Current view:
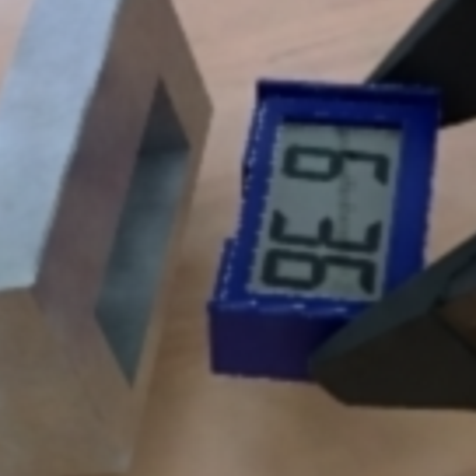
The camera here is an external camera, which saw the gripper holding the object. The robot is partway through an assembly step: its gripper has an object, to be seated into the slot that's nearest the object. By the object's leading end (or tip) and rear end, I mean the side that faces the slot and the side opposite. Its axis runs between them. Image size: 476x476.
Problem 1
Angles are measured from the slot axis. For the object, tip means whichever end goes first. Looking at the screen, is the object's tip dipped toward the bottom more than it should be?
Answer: No

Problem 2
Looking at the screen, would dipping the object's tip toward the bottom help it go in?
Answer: Yes

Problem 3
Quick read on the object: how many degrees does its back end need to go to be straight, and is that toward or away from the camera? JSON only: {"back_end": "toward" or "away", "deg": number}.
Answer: {"back_end": "toward", "deg": 10}

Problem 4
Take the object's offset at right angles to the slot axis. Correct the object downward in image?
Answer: No

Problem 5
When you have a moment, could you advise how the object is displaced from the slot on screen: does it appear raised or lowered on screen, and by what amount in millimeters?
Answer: Lowered, 1.0 mm

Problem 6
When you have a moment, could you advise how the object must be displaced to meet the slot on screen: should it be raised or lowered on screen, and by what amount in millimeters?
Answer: Raised, 1.0 mm
